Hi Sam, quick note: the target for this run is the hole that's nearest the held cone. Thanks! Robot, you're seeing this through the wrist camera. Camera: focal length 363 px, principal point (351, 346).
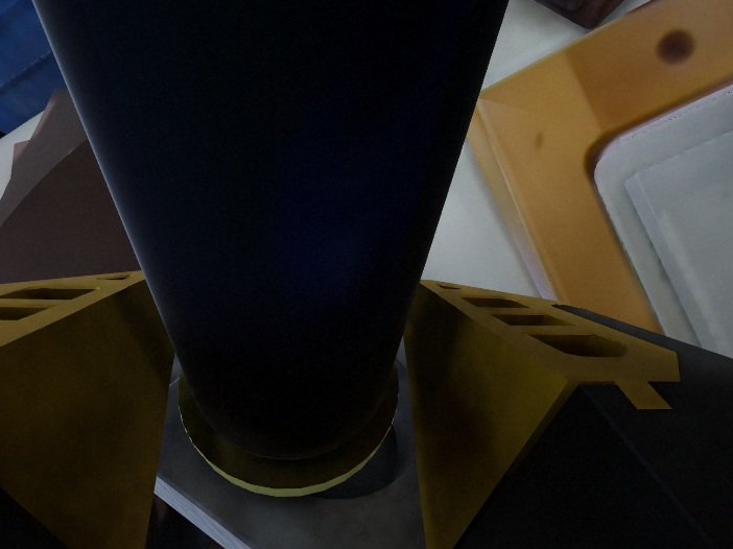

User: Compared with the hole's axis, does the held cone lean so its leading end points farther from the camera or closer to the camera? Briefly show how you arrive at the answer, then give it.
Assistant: Leading end at (293, 388)
50 mm back along its center line: (290, 271)
If it were straight, that would be at (314, 255)
The difference has a component of 19.5 px closer to the camera
At about 3.61 px/mm, that's 19.5 / 3.61 = 5.4 mm
Its rear end leans asin(5.4 / 50) = 6° that way, so its leading end points farther from the camera
So: Farther
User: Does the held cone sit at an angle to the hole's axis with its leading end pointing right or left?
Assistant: Right
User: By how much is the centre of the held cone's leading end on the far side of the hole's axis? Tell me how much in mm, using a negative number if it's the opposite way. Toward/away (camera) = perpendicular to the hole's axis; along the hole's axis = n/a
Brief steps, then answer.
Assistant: Leading end at (293, 388), hole at (335, 401)
Gap along the axis ≈ 8.7 mm
Pushed straight in, it lands at (291, 402)
Its miss has a component of 11.9 px closer to the camera
Scale that way ≈ 2.78 px/mm
Offset = 11.9 / 2.78 = 4.3 mm
So: -4.3
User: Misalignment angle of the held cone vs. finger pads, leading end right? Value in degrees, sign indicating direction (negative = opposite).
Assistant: -1
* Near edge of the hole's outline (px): (315, 497)
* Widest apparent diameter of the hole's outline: 189 px
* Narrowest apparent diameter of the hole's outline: 167 px
